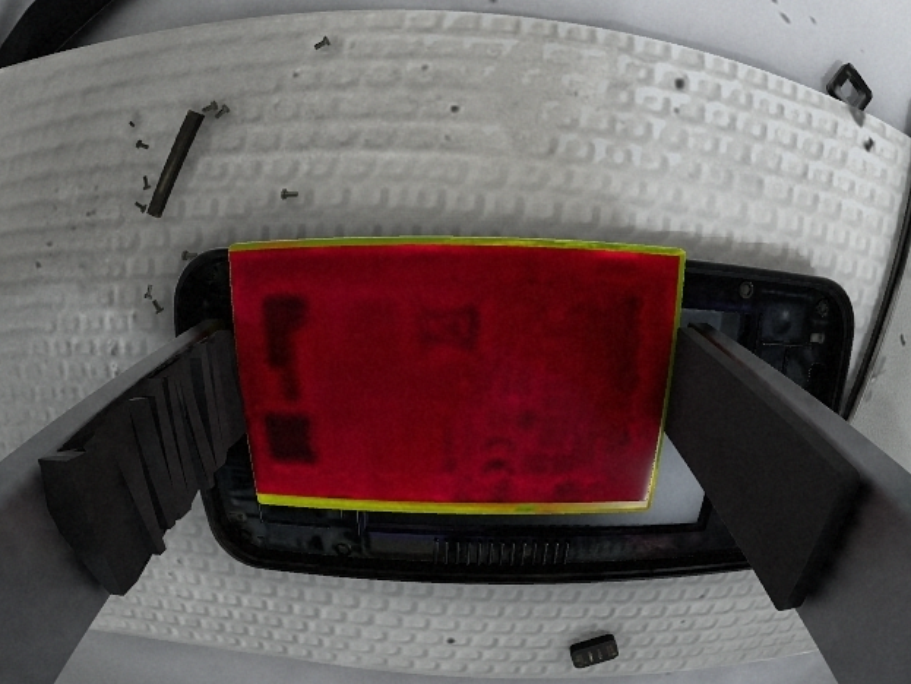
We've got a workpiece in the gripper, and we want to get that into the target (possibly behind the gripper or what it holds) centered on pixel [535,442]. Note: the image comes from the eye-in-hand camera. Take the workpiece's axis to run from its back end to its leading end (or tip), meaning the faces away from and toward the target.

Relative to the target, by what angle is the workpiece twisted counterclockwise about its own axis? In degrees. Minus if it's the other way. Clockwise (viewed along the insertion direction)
1

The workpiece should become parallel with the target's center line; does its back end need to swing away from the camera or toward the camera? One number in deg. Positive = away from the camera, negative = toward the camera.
0

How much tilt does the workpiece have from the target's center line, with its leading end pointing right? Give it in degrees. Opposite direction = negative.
0

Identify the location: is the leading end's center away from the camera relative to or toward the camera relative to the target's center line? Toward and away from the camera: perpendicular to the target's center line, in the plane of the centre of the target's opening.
Toward

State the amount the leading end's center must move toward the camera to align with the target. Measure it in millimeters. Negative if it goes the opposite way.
-15

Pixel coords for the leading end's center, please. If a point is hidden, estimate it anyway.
(454, 380)

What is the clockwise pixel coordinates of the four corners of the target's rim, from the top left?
(169, 259), (861, 289), (788, 562), (218, 561)

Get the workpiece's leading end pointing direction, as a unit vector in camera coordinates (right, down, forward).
[0.01, -0.31, 0.95]

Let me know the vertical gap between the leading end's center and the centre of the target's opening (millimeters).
1 mm

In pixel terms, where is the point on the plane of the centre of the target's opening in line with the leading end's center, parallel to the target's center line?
(454, 378)
